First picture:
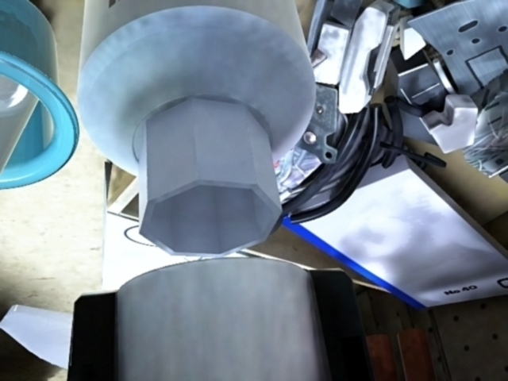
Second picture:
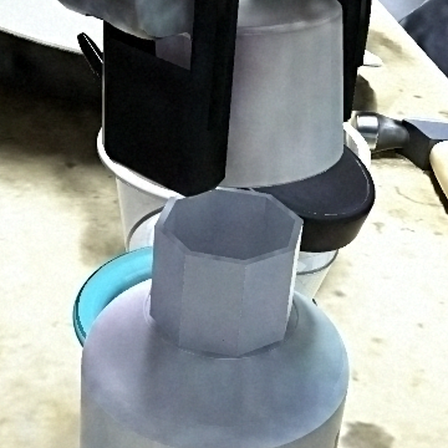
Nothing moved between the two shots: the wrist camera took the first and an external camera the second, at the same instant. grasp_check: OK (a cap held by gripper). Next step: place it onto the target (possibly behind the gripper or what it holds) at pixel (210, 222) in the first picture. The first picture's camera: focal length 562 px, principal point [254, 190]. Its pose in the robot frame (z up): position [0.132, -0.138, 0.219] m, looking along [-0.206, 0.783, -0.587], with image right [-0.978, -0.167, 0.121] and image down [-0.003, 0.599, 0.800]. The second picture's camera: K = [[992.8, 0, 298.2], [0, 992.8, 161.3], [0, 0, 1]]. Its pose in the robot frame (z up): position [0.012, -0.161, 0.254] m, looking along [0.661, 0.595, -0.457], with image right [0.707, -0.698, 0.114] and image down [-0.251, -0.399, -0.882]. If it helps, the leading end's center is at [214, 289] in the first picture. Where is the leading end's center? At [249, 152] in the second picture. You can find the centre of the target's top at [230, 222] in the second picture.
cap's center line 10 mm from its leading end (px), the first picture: [219, 350]
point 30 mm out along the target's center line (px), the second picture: [245, 67]
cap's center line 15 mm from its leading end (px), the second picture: [245, 67]
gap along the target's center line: 14.9 mm
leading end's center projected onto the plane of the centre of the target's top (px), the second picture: [241, 226]
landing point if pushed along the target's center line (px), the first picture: [207, 216]

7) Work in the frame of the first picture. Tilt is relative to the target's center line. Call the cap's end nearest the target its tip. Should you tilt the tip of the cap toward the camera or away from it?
away

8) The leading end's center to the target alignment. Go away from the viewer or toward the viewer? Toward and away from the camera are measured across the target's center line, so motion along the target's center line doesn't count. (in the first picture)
away

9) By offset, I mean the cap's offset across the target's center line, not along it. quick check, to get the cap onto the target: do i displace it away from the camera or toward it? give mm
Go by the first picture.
away from the camera, 2.2 mm

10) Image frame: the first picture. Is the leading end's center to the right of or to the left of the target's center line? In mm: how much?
0.3 mm left

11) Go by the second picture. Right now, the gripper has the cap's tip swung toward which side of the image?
Right
